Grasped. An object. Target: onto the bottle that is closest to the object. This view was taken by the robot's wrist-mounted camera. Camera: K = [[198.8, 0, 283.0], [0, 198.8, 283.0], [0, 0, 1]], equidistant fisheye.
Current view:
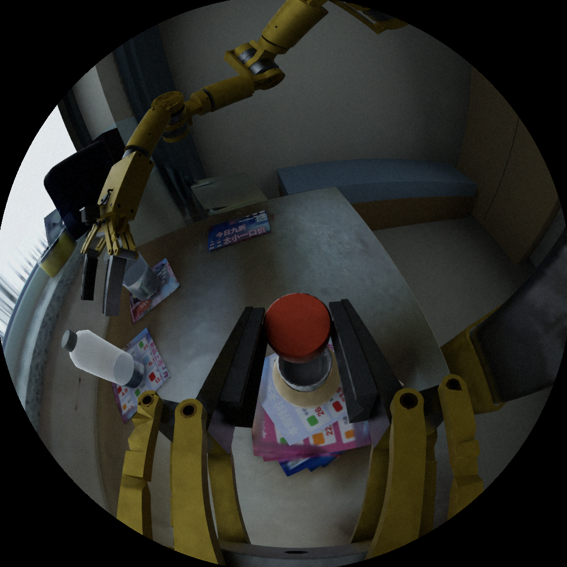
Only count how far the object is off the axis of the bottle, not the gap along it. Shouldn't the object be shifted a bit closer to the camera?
Yes
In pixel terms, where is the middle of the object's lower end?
(299, 333)
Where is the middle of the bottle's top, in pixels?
(304, 361)
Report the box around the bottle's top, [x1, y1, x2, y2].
[277, 335, 332, 388]
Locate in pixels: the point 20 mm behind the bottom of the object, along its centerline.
(297, 322)
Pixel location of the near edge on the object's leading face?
(304, 362)
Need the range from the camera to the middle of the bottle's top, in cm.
13.1 cm
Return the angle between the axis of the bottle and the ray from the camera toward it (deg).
14°
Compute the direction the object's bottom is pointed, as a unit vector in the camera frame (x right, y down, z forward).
[0.13, 0.52, 0.84]
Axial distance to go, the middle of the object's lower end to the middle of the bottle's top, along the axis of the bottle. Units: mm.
Unclear from nearly end-on: probably 0 to 8 mm. A side view would settle it.
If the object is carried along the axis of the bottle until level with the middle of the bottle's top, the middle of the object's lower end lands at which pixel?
(299, 336)
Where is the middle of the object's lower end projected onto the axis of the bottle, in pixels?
(304, 359)
